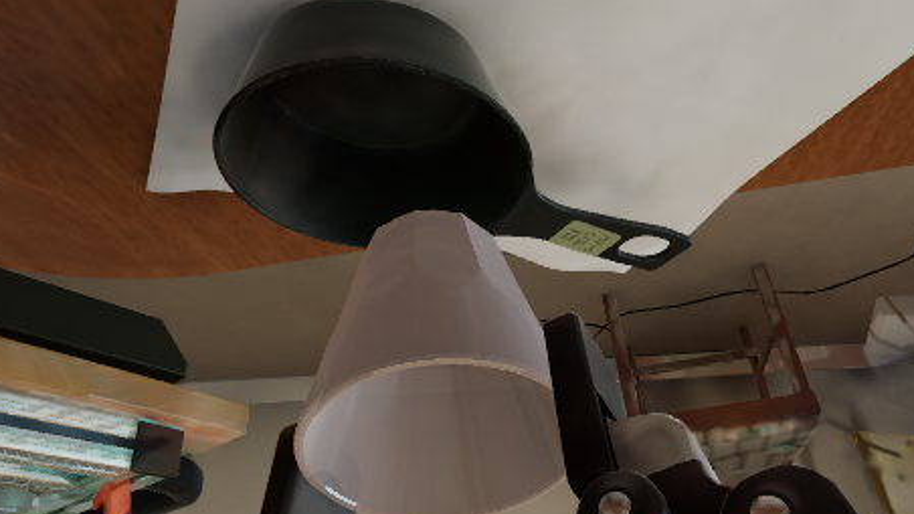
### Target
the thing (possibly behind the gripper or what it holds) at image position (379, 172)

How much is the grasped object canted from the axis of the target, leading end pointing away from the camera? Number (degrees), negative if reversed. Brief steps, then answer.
If it were straight, the grasped object would be seen about 59° from end-on
It's seen about 42° from end-on
Its back end leans 59 - 42 = 17° nearer to the camera, so its leading end points further from the camera
Answer: 17
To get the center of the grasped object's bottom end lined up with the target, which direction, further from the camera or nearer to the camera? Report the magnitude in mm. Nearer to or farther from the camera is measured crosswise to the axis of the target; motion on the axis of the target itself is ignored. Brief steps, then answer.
Leading end at x=430, y=260, target at x=379, y=172
Gap along the axis ≈ 30.7 mm
Pushed straight in, it lands at x=425, y=168
Its miss has a component of 3.0 px nearer to the camera
Scale that way ≈ 2.21 px/mm
Offset = 3.0 / 2.21 = 1.4 mm
Answer: Further, 1.4 mm
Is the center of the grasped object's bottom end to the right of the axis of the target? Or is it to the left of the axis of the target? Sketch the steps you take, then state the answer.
Leading end at x=430, y=260, target at x=379, y=172
Gap along the axis ≈ 30.7 mm
Pushed straight in, it lands at x=425, y=168
Its miss has a component of 46.7 px to the right
Scale that way ≈ 3.49 px/mm
Offset = 46.7 / 3.49 = 13.4 mm
Answer: Right
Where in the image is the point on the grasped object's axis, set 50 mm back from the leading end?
x=440, y=422
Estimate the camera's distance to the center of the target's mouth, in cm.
19.7 cm
